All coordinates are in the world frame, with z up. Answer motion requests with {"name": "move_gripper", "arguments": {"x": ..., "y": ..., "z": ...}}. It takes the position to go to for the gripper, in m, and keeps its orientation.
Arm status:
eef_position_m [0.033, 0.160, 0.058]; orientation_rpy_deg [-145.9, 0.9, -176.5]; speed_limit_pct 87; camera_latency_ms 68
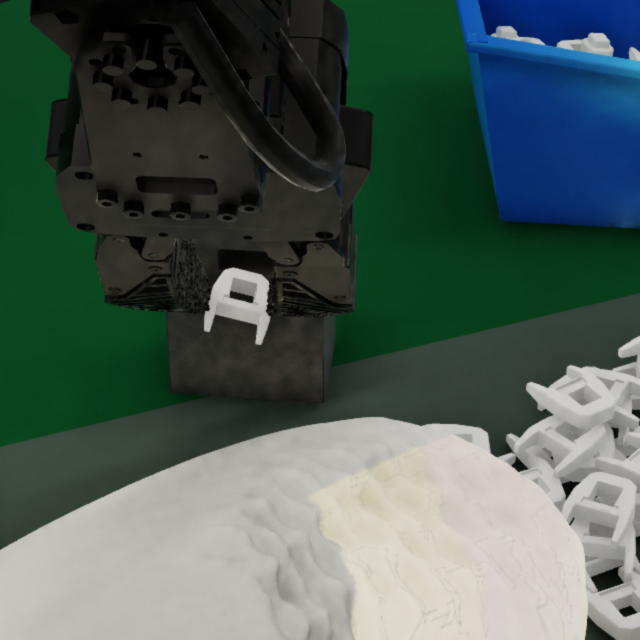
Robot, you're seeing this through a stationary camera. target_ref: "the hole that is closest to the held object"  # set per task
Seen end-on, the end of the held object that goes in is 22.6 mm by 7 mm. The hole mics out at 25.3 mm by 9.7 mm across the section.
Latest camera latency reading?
68 ms
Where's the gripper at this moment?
[0.033, 0.160, 0.058]
